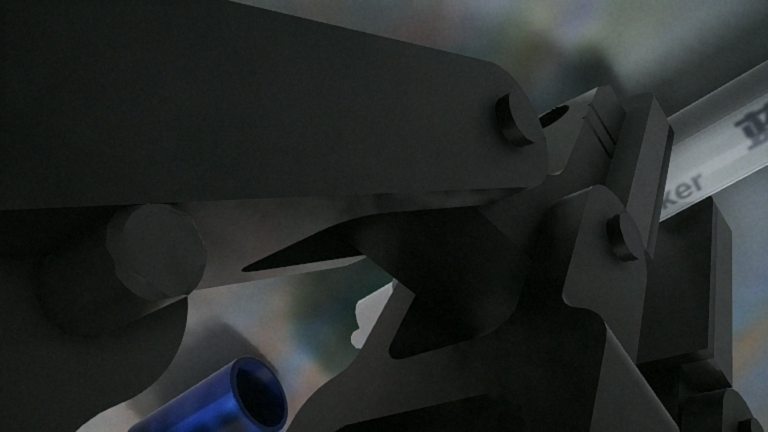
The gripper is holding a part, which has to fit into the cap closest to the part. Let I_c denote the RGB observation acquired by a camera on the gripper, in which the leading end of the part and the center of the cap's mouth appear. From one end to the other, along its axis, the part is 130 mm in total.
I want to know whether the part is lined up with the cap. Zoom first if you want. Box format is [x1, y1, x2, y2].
[210, 242, 400, 432]
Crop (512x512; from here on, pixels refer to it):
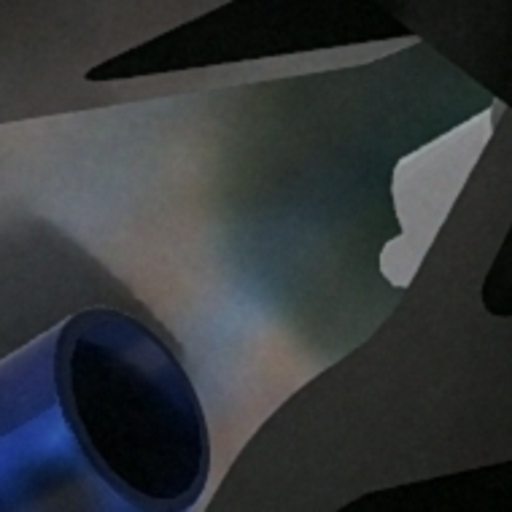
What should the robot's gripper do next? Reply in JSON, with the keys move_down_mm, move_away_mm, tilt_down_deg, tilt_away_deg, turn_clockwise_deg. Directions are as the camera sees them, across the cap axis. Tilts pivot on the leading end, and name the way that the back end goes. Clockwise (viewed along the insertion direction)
{"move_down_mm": -0.4, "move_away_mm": -0.6, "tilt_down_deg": -1, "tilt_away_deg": 0, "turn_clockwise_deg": 0}
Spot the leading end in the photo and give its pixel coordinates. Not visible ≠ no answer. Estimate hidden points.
(385, 273)
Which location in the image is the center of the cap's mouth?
(138, 408)
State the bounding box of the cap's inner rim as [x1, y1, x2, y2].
[71, 320, 200, 497]
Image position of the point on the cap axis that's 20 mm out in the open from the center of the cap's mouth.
(355, 282)
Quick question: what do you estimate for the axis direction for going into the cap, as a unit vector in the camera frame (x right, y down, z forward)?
[-0.80, 0.51, 0.31]
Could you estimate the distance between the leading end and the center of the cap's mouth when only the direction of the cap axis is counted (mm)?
22
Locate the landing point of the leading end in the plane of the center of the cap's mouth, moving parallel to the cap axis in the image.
(145, 411)
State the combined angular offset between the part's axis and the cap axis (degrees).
1
